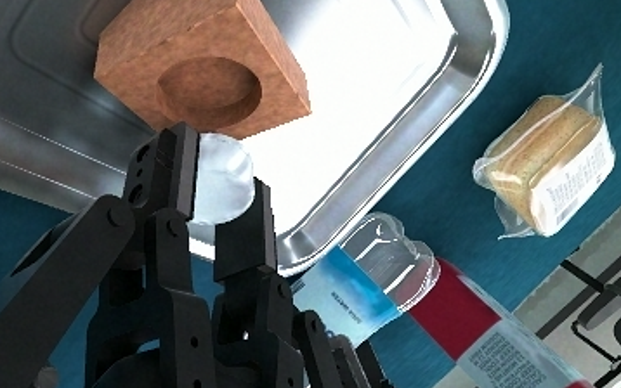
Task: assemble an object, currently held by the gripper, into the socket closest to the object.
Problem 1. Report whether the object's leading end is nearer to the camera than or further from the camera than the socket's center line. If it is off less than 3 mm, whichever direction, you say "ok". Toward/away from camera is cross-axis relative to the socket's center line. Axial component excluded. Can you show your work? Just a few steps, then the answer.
Leading end at (208, 164), socket at (207, 96)
Gap along the axis ≈ 13.9 mm
Pushed straight in, it lands at (208, 134)
Its miss has a component of 38.0 px further from the camera
Scale that way ≈ 1.77 px/mm
Offset = 38.0 / 1.77 = 21.5 mm
Final answer: Further

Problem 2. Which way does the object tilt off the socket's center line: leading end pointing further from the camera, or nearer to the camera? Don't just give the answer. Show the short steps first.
If it were straight, the object would be seen about 57° from end-on
It's seen about 46° from end-on
Its tail end leans 57 - 46 = 11° nearer to the camera, so its leading end points further from the camera
Final answer: Further
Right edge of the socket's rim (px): (261, 95)
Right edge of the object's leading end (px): (252, 163)
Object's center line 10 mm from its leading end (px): (209, 185)
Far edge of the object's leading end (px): (209, 193)
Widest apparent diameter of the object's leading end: 88 px
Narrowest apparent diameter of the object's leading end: 61 px
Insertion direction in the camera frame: [0.01, -0.86, 0.51]
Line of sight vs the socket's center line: 48°
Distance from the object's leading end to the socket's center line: 21.4 mm
